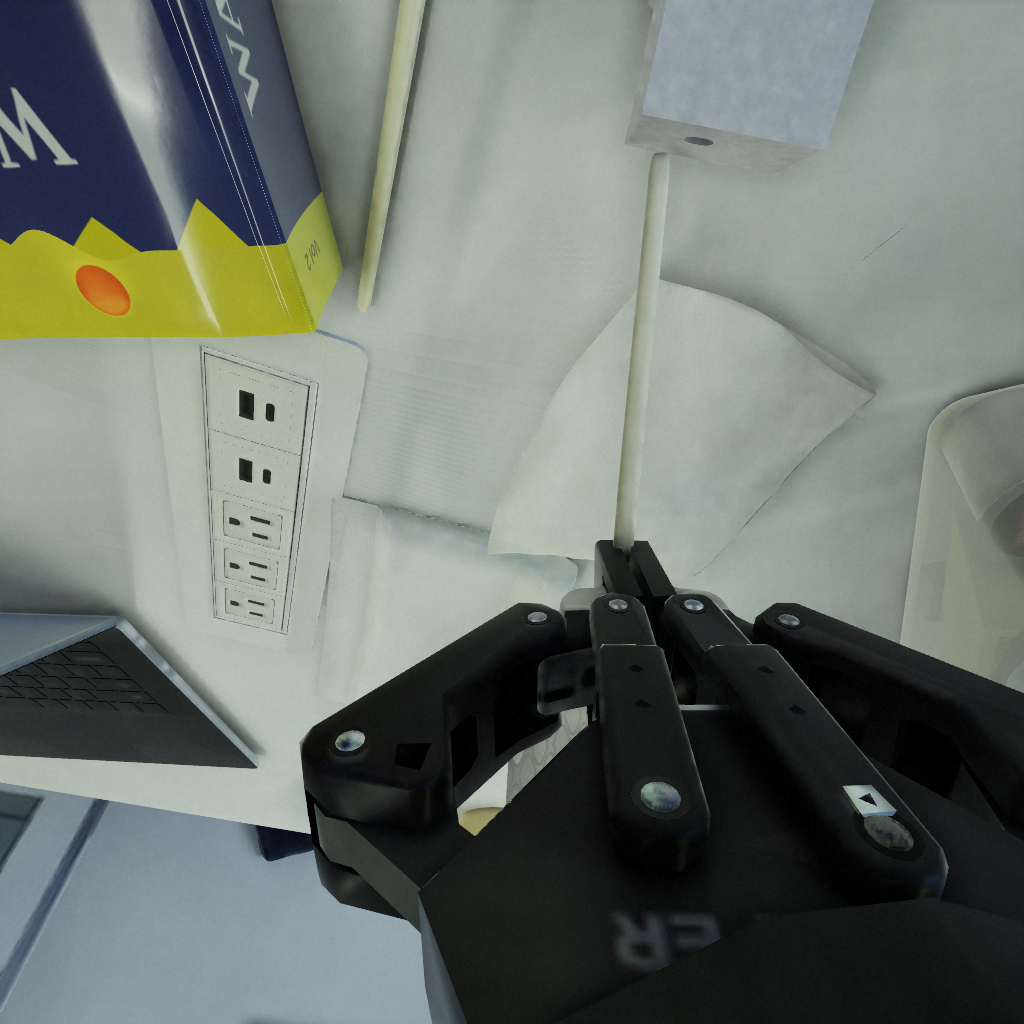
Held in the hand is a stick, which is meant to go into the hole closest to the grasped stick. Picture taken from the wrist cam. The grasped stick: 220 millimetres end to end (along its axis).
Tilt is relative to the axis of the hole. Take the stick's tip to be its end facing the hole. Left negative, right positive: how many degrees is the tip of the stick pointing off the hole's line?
-9°

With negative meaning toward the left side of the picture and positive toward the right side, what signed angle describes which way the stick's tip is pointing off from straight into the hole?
-9°

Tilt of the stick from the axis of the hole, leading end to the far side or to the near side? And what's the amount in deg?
near side, 6 degrees

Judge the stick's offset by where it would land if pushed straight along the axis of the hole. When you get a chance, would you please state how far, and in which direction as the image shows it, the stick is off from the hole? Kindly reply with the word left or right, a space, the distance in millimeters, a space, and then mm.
left 7 mm

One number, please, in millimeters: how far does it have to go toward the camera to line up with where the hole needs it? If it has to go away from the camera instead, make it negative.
+2 mm

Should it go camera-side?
Yes.

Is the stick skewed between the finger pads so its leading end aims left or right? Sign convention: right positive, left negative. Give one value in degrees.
0
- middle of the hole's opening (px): (698, 141)
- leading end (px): (660, 153)
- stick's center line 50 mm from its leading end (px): (638, 387)
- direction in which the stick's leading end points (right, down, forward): [0.00, -0.90, -0.43]
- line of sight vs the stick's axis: 84 degrees
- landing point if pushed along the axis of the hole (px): (664, 138)
